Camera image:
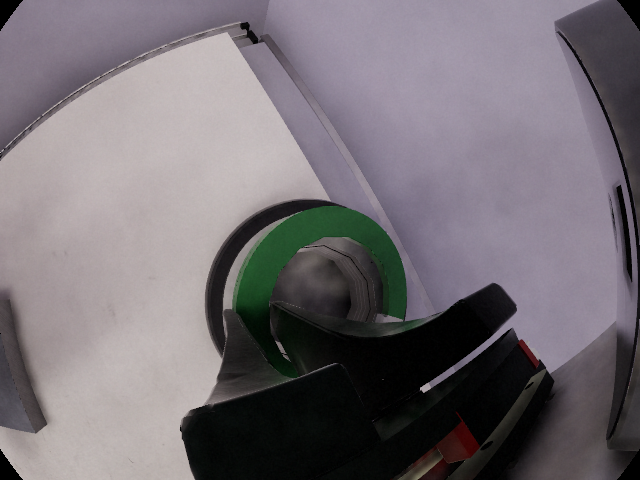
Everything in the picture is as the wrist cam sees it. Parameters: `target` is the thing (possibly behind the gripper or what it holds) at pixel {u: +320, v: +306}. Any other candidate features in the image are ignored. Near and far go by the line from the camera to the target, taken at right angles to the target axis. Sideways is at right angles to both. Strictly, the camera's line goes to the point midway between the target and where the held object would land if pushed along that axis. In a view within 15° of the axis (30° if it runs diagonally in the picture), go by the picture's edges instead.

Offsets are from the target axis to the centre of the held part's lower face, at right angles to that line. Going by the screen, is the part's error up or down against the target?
The error is up on the screen.

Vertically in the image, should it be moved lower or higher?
Lower

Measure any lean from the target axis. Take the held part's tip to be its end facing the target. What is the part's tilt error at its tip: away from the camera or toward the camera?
The tip is off by 14° toward the camera.
